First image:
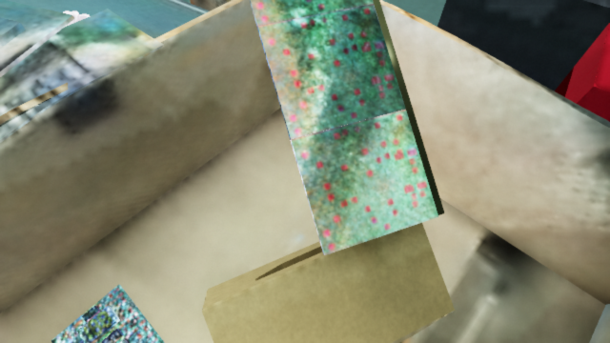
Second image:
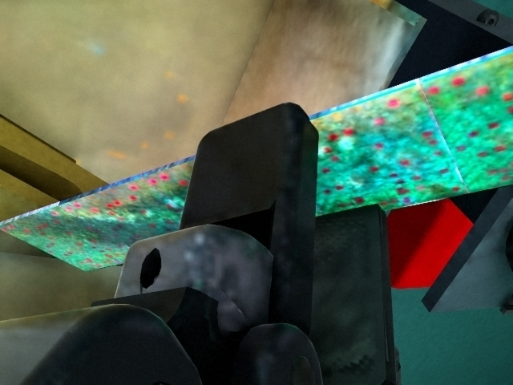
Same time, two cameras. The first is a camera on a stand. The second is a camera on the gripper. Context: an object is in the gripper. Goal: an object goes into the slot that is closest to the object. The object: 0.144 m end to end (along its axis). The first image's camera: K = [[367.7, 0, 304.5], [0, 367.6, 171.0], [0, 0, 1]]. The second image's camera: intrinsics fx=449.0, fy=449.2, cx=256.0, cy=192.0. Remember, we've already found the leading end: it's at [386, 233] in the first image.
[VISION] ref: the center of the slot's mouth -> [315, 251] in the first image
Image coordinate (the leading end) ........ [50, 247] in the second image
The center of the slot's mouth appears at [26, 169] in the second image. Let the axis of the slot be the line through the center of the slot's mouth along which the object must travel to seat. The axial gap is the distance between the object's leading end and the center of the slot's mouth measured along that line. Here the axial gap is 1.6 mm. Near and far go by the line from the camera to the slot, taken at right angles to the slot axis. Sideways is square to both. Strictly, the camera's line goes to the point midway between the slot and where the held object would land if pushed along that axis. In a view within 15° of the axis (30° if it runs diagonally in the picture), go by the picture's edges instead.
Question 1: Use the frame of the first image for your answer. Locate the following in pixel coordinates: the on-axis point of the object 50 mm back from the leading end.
[329, 42]

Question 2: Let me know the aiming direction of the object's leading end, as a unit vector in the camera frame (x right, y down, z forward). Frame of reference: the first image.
[0.28, 0.96, -0.04]

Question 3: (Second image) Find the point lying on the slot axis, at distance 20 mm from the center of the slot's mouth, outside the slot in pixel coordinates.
[61, 150]

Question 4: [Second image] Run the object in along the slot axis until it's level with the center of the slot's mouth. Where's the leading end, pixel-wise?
[47, 248]

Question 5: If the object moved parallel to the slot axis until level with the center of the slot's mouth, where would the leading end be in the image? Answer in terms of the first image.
[388, 239]

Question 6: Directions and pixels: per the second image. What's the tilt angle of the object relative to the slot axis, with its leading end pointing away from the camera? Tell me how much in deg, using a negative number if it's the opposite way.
-4

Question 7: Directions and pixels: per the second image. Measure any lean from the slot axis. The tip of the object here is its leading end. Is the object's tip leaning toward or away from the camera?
It's leaning toward the camera.

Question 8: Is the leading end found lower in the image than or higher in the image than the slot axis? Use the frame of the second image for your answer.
Lower

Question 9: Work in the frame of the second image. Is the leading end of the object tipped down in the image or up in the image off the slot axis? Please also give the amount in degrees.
Up, 3 degrees

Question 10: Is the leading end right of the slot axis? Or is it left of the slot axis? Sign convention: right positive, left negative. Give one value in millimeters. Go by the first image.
19.5

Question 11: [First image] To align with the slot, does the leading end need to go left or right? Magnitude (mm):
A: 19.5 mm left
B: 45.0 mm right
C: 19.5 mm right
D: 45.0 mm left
A
